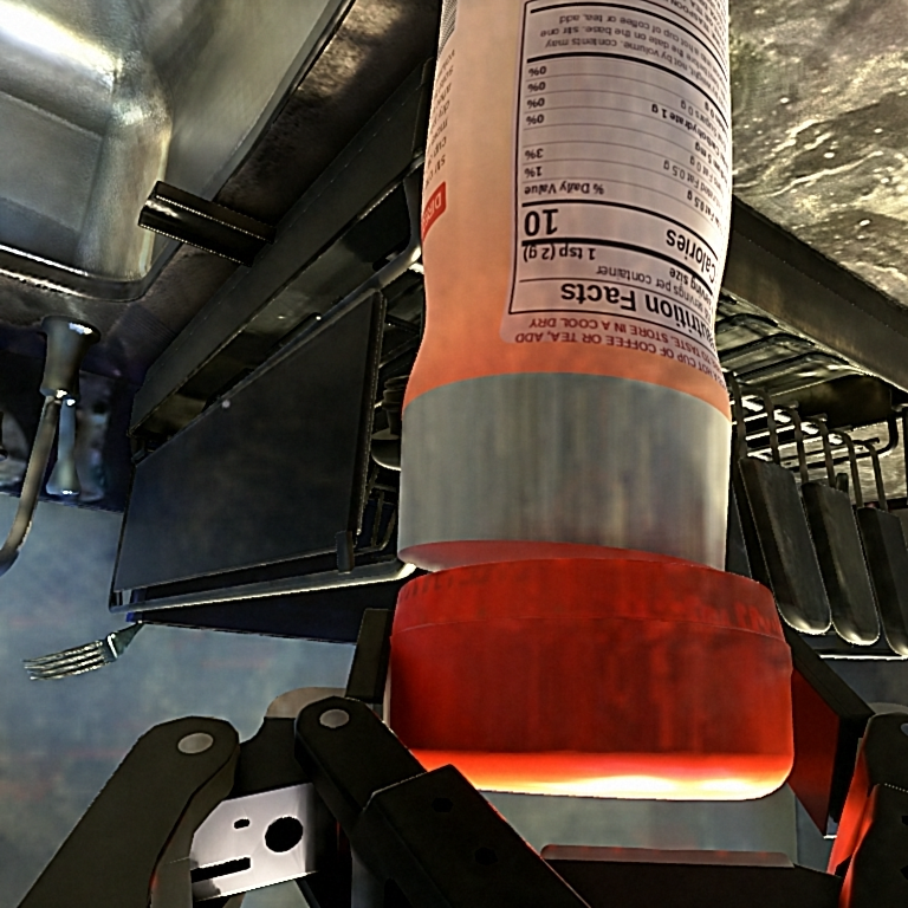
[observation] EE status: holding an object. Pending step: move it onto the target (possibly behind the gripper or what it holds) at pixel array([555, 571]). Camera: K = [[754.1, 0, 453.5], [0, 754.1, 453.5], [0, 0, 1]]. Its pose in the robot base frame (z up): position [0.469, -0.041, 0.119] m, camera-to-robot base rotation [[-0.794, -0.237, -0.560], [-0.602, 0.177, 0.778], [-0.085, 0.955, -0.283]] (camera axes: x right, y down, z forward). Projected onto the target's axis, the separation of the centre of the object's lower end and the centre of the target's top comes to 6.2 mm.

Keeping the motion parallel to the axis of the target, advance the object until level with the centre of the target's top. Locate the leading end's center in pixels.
(580, 569)
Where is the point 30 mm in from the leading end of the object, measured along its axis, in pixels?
(583, 762)
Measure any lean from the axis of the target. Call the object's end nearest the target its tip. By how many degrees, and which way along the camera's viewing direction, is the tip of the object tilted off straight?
4° away from the camera
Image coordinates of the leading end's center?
(579, 600)
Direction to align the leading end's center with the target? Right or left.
left
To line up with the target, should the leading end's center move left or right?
left
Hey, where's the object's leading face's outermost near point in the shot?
(583, 556)
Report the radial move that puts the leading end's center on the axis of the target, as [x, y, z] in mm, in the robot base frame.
[0.3, 6.8, 0.0]
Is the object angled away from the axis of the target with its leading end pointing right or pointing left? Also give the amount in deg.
left, 3 degrees
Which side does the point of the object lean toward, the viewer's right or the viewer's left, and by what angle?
The viewer's left, 3°
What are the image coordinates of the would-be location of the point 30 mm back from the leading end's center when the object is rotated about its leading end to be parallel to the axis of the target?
(573, 761)
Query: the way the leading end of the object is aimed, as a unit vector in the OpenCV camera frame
[0.04, -0.93, 0.36]
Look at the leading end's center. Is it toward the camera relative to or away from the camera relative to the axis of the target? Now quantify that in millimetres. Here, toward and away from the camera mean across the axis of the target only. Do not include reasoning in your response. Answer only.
toward, 5 mm
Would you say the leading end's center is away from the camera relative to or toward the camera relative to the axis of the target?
toward
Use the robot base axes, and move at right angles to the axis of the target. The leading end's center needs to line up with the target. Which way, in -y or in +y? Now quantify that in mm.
+y, 7 mm
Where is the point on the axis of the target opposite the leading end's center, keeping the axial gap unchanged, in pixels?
(554, 601)
